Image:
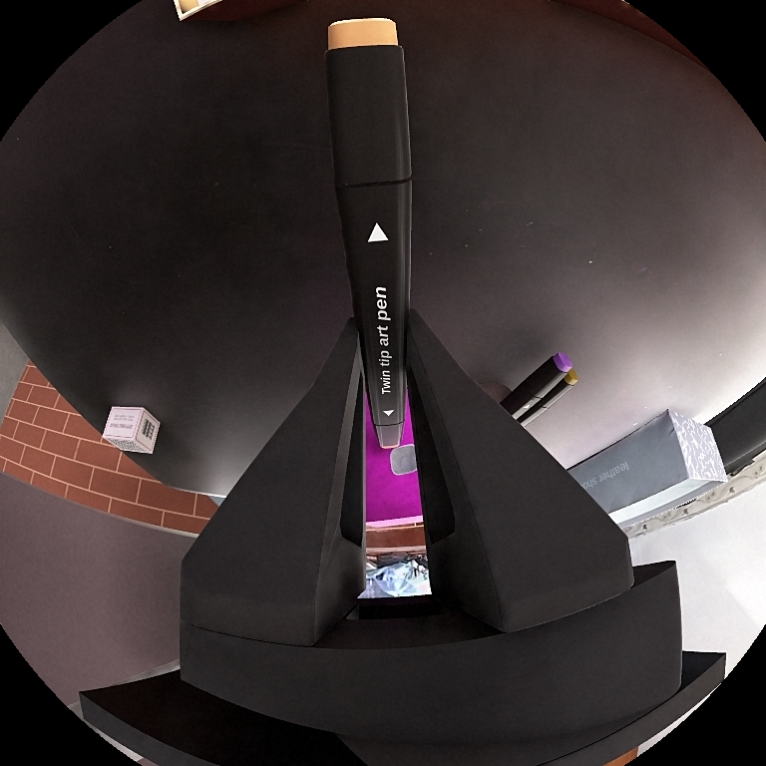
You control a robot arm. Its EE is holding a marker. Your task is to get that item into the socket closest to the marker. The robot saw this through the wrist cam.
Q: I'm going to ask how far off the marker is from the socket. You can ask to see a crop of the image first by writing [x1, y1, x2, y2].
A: [300, 350, 470, 520]
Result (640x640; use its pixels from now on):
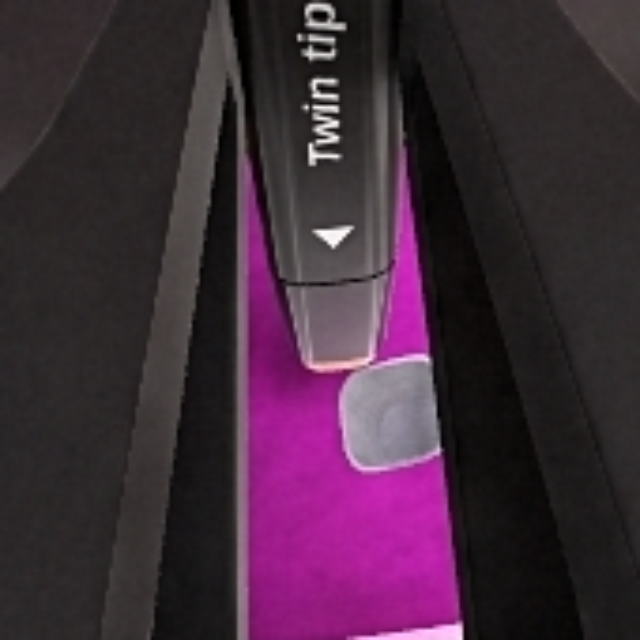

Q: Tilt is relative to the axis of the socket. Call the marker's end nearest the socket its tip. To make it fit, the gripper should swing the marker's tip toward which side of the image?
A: Right

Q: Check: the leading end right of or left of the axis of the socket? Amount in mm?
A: 4 mm right

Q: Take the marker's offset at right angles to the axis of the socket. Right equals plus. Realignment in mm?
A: -4 mm

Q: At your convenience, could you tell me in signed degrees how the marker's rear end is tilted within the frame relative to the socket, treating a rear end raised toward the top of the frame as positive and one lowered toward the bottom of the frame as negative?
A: +2°

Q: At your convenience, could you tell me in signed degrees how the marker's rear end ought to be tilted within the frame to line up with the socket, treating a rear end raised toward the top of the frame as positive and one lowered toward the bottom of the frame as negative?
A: -2°

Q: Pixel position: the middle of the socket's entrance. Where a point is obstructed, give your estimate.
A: (394, 413)

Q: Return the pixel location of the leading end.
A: (336, 334)

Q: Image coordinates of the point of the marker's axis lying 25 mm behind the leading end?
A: (330, 244)

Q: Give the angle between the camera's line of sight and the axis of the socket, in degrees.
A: 26

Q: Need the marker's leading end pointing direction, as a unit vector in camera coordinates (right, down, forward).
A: [0.04, 0.55, 0.83]

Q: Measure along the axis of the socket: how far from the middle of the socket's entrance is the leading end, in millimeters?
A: 34 mm

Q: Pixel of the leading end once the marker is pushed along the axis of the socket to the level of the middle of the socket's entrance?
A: (421, 407)

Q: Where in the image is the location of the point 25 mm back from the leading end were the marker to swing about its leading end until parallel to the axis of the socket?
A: (250, 259)

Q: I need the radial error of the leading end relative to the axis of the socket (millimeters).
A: 4
